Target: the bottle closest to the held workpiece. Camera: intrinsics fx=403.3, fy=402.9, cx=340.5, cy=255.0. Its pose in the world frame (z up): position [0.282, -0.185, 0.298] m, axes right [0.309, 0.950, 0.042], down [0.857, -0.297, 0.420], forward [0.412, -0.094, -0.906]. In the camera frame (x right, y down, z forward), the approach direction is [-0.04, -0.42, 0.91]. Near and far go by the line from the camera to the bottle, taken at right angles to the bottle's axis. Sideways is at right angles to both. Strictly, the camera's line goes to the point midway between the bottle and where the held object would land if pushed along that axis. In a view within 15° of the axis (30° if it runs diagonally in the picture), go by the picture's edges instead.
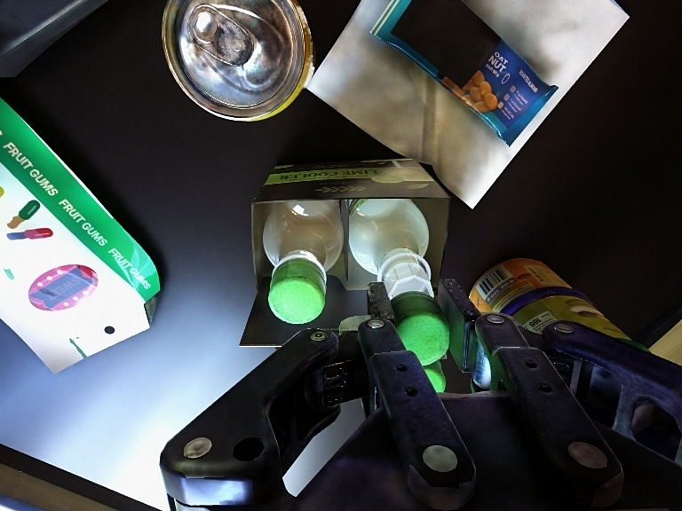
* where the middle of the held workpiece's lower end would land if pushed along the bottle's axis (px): (405, 302)
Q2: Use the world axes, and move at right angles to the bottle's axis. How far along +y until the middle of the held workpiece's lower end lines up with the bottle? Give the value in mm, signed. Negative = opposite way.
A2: 3.2
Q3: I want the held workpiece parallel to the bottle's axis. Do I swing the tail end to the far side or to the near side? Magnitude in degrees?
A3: far side, 7°
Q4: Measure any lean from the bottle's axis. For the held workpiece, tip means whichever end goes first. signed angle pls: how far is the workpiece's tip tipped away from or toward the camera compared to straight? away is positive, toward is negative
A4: +7°
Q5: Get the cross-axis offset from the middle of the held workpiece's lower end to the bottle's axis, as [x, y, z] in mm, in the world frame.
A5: [-2.8, 3.2, 0.0]
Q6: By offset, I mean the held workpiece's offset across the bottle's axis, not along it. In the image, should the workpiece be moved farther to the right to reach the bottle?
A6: Yes
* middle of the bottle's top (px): (411, 295)
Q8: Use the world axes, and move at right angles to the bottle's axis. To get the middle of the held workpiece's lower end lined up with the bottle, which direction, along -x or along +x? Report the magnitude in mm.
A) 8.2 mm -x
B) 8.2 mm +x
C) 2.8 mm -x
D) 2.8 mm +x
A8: C
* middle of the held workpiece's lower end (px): (411, 318)
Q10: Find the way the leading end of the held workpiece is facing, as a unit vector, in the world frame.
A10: [0.12, -0.01, -0.99]
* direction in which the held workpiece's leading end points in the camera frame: [-0.01, -0.31, 0.95]
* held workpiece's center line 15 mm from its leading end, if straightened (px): (419, 340)
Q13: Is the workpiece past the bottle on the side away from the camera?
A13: Yes
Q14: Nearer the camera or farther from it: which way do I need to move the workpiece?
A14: Nearer the camera.
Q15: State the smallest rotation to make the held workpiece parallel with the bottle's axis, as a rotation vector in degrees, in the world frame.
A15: [0, 7, 0]
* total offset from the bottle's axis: 4.3 mm
